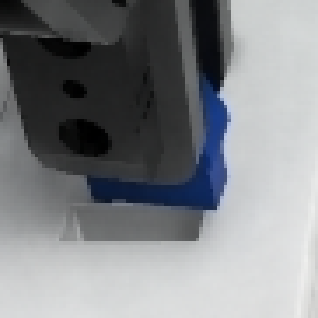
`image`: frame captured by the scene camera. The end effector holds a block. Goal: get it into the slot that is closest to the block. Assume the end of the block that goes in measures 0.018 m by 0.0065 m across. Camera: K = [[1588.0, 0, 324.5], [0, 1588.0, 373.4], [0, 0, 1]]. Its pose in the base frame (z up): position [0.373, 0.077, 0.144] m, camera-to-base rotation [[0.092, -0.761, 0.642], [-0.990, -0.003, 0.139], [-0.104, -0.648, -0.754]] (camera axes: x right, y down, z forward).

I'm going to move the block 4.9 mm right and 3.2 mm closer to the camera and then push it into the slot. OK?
Not yet. That move goes the wrong way. Tilt the block's tail end 4° farther from the camera, pivoting on its leading end. Twist it 7° counterclockwise, as seen from its tail end. Shift the block 4.9 mm left and 3.2 mm closer to the camera. Then guide it straight in.
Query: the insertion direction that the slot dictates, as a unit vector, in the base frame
[0.00, 0.00, -1.00]
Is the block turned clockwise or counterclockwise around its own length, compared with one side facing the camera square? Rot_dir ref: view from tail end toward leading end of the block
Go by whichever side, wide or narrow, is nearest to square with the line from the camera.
Clockwise
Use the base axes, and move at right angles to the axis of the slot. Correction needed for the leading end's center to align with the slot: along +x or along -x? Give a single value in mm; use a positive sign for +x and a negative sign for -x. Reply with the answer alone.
-4.6
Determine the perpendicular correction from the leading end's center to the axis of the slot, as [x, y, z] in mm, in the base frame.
[-4.6, 3.6, 0.0]
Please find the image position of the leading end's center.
(160, 187)
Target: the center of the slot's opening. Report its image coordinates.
(132, 221)
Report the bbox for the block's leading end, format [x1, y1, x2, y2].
[92, 165, 228, 210]
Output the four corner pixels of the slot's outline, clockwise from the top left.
(69, 203), (205, 201), (197, 240), (58, 241)
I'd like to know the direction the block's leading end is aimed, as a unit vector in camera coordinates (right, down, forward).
[0.10, 0.60, 0.80]
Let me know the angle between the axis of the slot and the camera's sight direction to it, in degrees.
48°
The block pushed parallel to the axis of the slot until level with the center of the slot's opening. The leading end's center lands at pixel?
(163, 198)
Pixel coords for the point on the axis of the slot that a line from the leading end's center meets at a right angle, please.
(129, 211)
